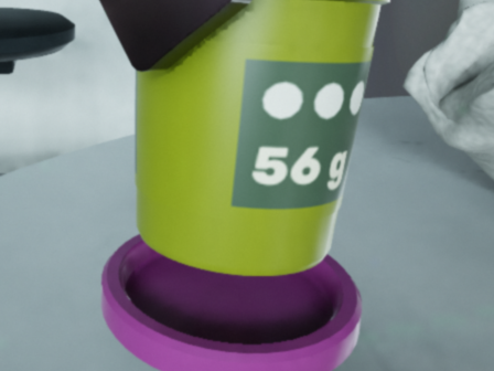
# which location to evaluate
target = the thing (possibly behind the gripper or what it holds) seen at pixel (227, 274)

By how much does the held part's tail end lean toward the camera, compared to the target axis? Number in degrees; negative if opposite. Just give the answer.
-6
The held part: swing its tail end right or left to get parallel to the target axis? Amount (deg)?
Left, 1°
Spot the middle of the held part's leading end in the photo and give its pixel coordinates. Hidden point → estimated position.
[230, 235]
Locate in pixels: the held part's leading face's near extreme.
[228, 276]
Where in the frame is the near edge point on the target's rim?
[223, 341]
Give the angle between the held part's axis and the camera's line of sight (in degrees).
69°
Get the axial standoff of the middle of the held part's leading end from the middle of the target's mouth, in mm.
8.3 mm
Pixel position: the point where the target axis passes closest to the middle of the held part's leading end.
[229, 236]
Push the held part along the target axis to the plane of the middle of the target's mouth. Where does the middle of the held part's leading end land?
[228, 273]
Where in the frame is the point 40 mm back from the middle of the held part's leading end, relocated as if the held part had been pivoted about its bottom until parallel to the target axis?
[241, 32]
